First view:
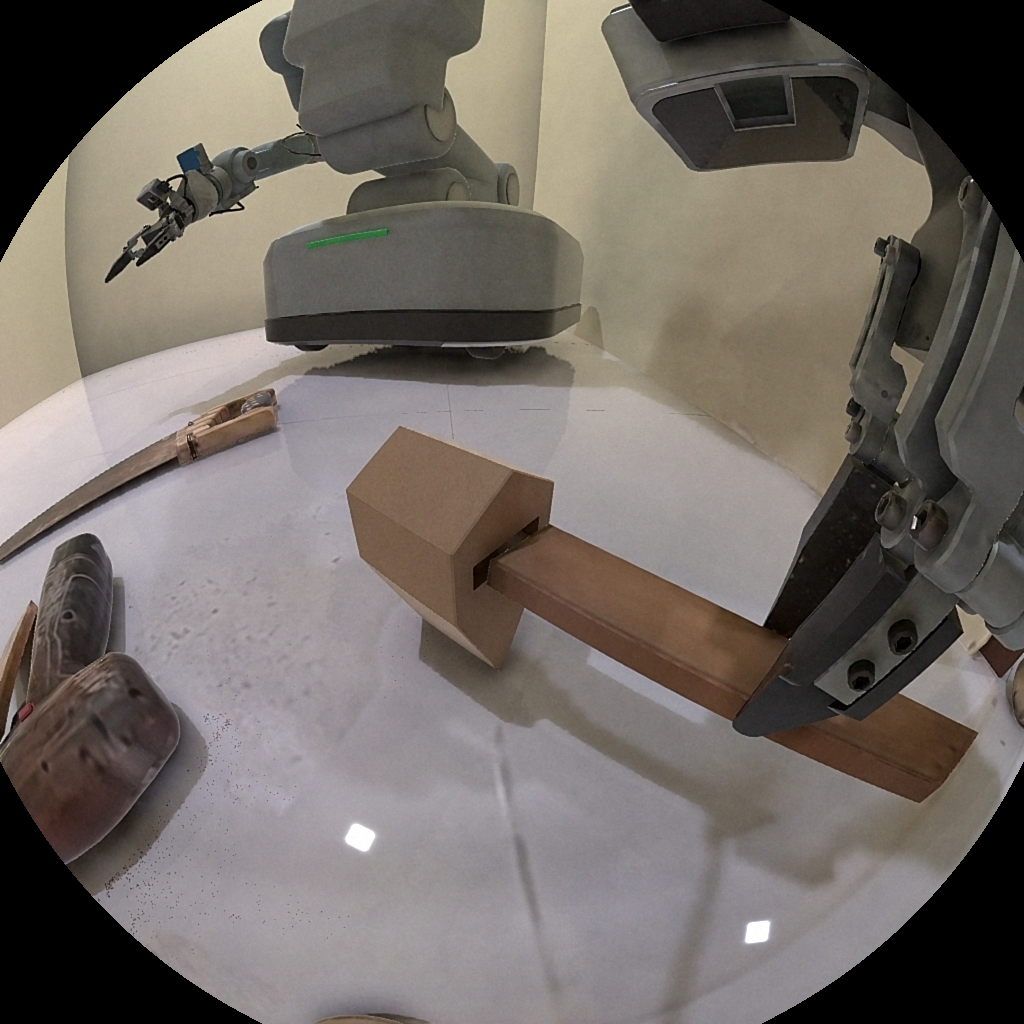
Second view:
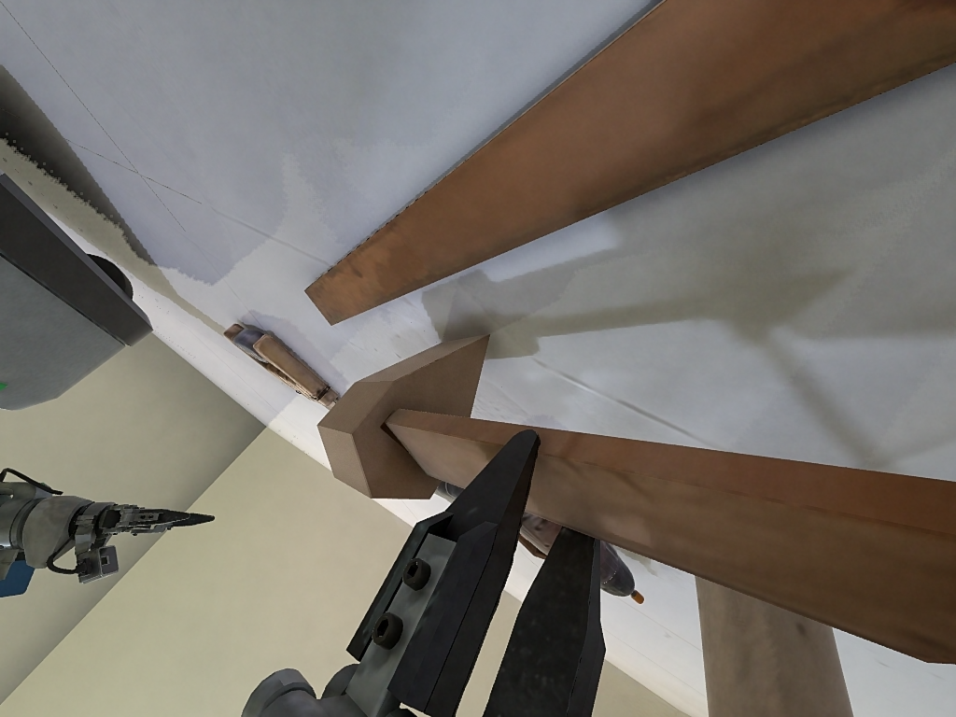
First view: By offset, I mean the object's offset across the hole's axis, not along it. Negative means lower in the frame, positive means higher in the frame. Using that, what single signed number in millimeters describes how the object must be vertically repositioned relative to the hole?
-2 mm
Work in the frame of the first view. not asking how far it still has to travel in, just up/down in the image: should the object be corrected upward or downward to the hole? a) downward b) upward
a
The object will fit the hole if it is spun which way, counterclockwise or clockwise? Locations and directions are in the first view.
counterclockwise
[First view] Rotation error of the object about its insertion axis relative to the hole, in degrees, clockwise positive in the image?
+9
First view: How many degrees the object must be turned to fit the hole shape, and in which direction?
9° counterclockwise
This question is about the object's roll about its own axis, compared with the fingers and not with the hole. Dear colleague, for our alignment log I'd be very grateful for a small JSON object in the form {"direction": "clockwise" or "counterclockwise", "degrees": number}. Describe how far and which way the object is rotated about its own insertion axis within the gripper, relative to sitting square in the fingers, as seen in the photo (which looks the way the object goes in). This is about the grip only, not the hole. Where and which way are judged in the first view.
{"direction": "clockwise", "degrees": 9}
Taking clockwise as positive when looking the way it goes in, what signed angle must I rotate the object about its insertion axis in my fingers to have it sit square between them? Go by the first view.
-9°
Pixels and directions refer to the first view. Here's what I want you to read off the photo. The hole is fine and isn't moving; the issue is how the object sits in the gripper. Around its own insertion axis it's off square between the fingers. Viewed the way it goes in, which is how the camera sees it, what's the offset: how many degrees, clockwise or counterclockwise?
9 degrees clockwise
